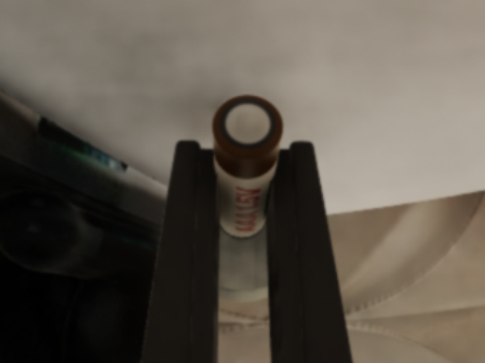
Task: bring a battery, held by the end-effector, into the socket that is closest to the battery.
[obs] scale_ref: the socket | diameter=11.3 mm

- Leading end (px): (242, 214)
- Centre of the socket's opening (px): (241, 215)
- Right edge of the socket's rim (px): (266, 215)
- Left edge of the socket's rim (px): (216, 214)
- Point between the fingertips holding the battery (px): (243, 181)
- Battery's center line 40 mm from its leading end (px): (247, 132)
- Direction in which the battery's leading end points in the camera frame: [-0.07, 0.57, 0.82]
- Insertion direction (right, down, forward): [-0.05, 0.50, 0.86]
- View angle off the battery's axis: 18 degrees
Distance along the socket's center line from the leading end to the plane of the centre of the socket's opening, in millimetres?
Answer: Can't tell exactly from nearly end-on: probably 4 to 18 mm. A side view would help.
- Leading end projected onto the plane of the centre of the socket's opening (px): (242, 222)
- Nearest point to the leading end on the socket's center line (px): (241, 207)
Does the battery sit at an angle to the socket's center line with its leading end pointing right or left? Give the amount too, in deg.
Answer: Left, 1 degree
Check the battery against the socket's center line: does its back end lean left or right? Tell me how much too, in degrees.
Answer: Right, 1 degree
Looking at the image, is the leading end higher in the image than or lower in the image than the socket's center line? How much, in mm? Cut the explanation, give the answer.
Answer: Lower, 1.7 mm
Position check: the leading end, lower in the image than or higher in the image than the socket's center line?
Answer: Lower
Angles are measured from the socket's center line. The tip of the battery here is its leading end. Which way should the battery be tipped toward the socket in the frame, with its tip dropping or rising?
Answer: rising
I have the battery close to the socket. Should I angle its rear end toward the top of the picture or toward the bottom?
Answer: Bottom
